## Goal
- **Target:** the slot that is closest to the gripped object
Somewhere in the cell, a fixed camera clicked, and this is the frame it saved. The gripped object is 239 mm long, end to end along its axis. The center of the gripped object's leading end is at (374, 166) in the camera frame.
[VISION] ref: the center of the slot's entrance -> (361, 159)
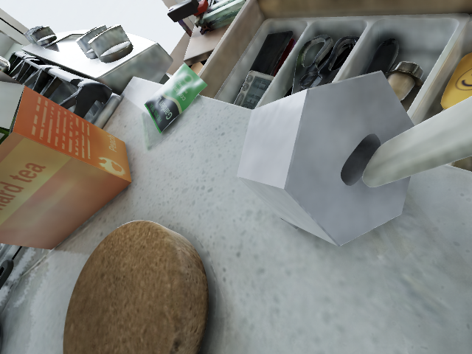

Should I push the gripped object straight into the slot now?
Not yet. Swing the gripped object's back end 21.3 degrees toward the bottom of the picture and 10.9 degrees to the far side, pivoting on its leading end. Shift the gripped object 2.2 mm toward the top of the picture and 2.5 mm to the far side. Then slide it straight in.
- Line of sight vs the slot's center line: 47.9 degrees
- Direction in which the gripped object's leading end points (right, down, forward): [-0.18, 0.27, 0.95]
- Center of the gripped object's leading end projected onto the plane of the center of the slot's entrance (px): (355, 165)
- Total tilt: 23.8 degrees
